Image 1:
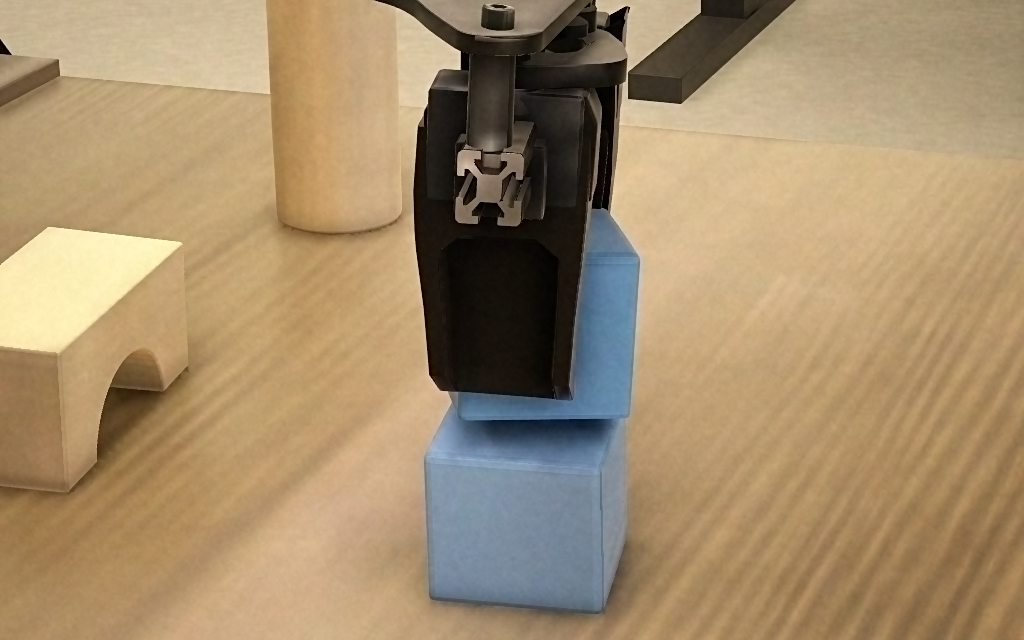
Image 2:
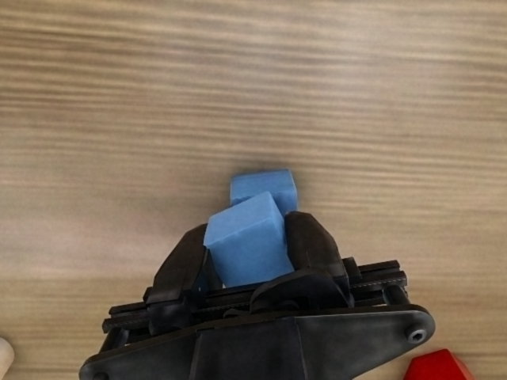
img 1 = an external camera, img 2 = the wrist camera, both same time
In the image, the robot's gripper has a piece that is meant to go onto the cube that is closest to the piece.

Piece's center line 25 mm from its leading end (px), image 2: [251, 259]

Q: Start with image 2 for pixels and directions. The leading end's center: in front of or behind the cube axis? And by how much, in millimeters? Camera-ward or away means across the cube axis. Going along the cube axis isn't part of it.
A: Behind, 0.6 mm

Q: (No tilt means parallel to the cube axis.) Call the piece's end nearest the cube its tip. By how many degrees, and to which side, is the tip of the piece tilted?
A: 4° to the right
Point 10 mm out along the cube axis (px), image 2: [268, 234]
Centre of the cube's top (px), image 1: [526, 422]
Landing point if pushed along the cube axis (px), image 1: [530, 406]

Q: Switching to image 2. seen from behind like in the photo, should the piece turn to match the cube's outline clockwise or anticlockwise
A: clockwise
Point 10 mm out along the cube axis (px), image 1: [526, 366]
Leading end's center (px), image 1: [529, 388]

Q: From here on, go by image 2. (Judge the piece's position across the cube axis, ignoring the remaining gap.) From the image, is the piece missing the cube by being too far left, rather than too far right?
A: Yes

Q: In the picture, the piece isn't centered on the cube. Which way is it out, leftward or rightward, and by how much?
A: Leftward, 6.5 mm
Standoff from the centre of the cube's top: 3.4 mm
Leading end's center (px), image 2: [252, 230]
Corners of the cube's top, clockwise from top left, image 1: [459, 382], [628, 393], [599, 466], [419, 453]
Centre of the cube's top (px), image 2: [266, 223]
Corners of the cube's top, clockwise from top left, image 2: [229, 198], [297, 190], [300, 247], [237, 254]
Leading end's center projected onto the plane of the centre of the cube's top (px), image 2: [252, 226]

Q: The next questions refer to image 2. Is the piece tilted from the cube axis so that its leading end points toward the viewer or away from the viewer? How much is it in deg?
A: Away, 3°

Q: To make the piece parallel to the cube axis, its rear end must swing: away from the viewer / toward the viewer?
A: Away
